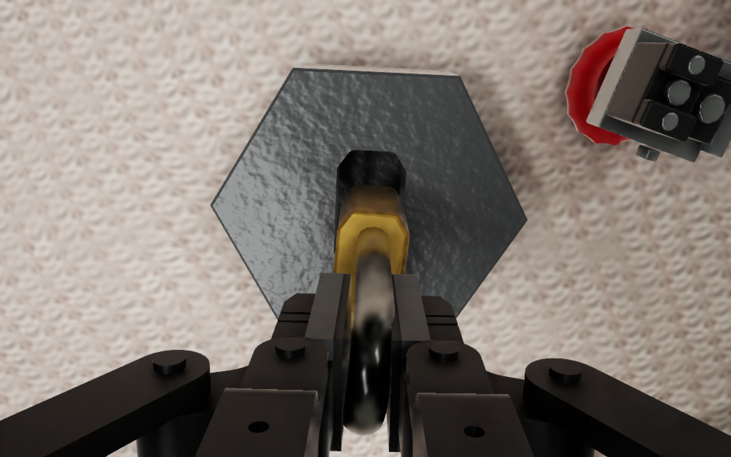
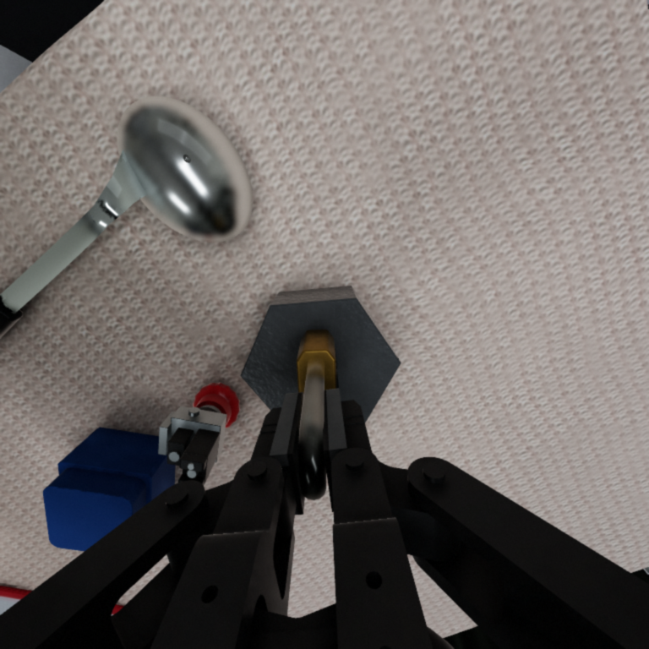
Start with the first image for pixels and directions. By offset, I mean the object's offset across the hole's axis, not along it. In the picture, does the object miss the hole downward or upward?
It misses downward in the picture.
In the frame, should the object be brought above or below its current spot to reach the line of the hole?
Above
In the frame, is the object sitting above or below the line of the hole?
Below
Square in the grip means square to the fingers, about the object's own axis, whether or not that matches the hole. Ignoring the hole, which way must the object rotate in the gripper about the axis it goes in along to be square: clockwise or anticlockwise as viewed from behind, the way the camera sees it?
anticlockwise
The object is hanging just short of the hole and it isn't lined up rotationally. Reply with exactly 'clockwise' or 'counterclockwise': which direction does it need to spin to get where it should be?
counterclockwise
